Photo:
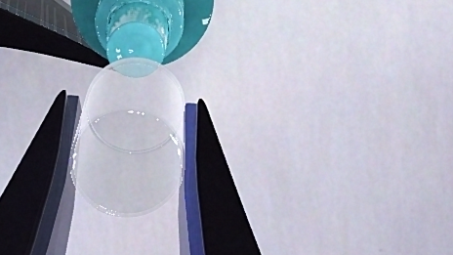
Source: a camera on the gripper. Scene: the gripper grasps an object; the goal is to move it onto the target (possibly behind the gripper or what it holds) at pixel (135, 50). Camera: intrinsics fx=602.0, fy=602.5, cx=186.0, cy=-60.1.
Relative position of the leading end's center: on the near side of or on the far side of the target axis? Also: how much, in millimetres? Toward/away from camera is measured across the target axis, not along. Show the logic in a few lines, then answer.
Leading end at (135, 105), target at (135, 50)
Gap along the axis ≈ 24.8 mm
Pushed straight on, it lands at (141, 61)
Its miss has a component of 9.5 px to the far side
Scale that way ≈ 3.88 px/mm
Offset = 9.5 / 3.88 = 2.4 mm
Final answer: Far side, 2.4 mm
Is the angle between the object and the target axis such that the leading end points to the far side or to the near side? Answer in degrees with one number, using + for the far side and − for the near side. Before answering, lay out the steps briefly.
If it were straight, the object would be seen about 25° from end-on
It's seen about 22° from end-on
Its back end leans 25 - 22 = 3° to the near side, so its leading end points to the far side
Final answer: 3
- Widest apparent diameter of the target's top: 60 px
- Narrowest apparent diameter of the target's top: 56 px
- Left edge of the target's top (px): (105, 46)
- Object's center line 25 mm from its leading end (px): (127, 164)
